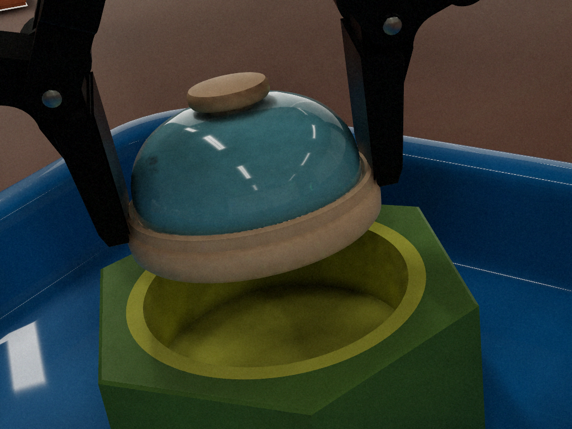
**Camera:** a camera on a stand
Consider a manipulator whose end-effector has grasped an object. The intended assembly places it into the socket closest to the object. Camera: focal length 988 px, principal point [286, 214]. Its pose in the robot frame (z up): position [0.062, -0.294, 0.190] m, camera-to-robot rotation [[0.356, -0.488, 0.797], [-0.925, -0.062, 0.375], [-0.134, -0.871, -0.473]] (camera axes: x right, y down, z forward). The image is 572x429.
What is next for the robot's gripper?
Tilt the object's rear end 2° right and 6° closer to the camera, pivoting on its bottom. Shift the object 2.2 mm right and 3.8 mm closer to the camera. Then slide it straight in.
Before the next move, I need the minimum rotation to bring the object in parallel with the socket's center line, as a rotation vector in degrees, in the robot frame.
[5, -4, 0]
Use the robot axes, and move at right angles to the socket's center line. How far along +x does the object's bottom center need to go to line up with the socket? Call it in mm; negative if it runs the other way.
-2.4
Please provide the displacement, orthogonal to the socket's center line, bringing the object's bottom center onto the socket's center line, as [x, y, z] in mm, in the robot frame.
[-2.4, -3.7, 0.0]
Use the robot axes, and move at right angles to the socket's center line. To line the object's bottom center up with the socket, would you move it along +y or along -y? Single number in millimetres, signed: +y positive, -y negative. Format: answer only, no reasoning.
-3.7
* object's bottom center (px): [256, 225]
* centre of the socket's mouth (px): [274, 284]
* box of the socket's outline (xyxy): [143, 218, 408, 366]
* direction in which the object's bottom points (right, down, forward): [0.18, 0.91, 0.38]
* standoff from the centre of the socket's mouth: 16.7 mm
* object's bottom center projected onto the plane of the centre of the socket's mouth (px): [265, 278]
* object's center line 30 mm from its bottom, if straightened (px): [238, 121]
